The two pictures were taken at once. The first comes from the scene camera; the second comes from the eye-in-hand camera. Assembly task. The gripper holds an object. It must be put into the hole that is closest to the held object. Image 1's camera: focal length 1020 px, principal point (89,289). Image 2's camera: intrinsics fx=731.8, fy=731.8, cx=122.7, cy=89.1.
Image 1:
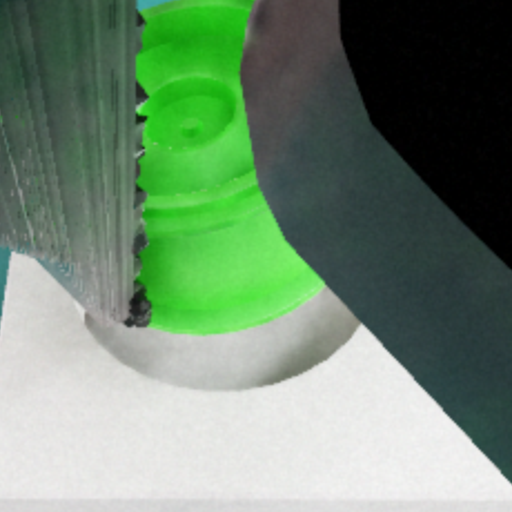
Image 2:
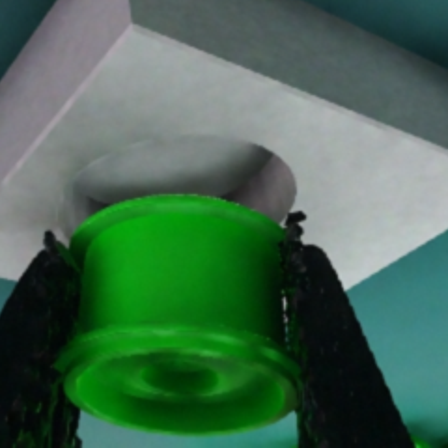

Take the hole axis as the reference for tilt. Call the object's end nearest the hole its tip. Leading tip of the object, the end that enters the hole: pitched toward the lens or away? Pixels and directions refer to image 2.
Away
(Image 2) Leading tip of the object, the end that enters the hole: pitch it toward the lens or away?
Toward the lens
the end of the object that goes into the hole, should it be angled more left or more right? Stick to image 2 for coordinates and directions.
left
